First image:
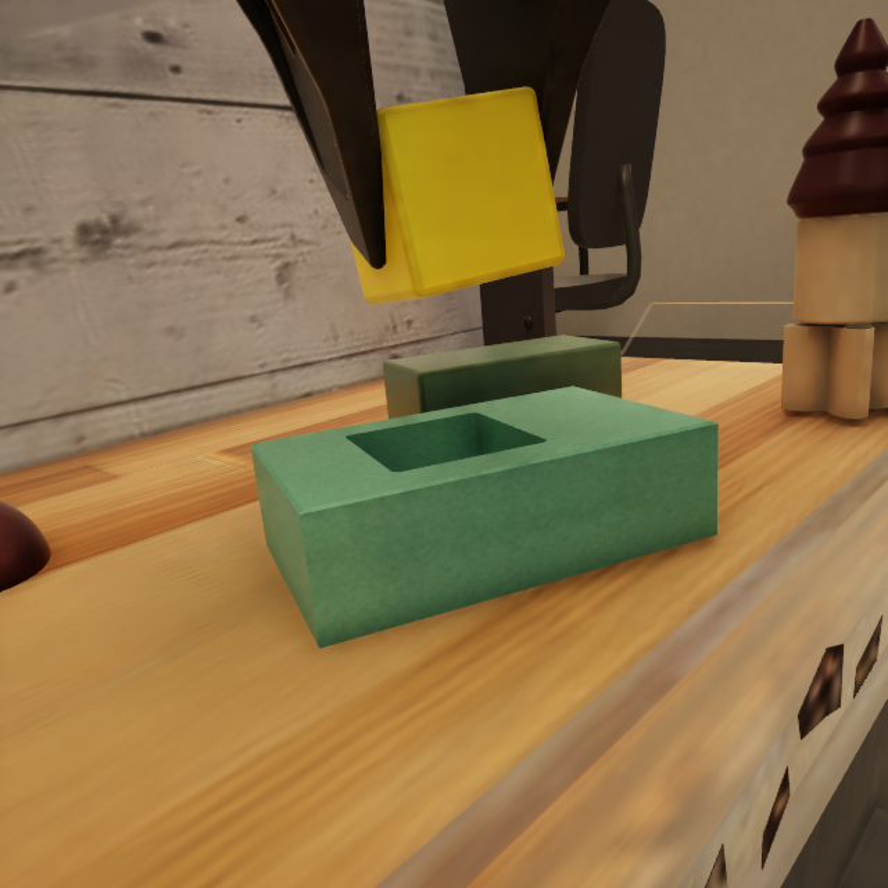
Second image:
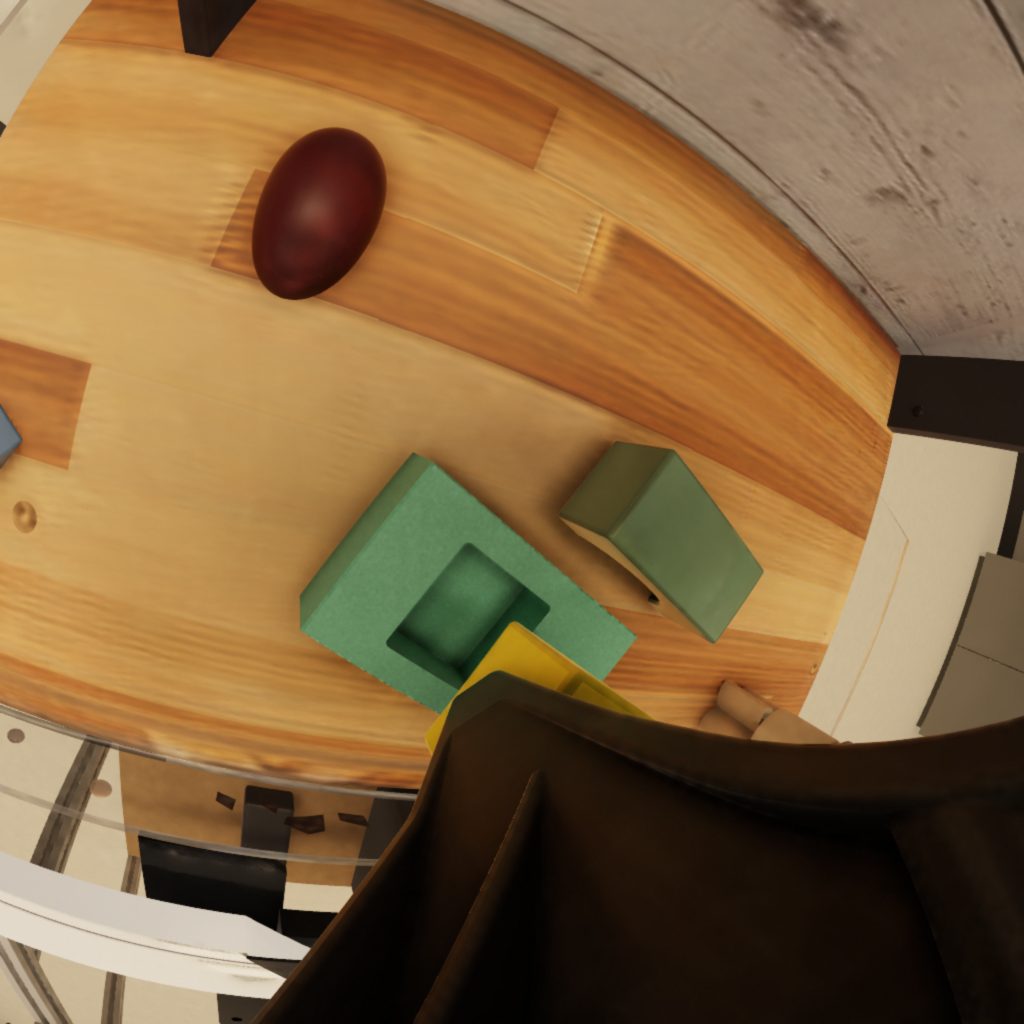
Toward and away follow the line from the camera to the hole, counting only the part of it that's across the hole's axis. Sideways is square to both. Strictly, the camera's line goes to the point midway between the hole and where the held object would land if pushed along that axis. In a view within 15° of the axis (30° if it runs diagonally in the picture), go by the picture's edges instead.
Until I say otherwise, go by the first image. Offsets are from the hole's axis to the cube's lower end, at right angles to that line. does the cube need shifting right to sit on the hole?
no
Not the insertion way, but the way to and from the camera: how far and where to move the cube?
2.7 mm farther from the camera
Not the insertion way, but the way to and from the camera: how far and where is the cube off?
2.7 mm too close to the camera
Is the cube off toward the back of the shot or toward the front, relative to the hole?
Toward the front
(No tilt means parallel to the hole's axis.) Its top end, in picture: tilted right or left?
left
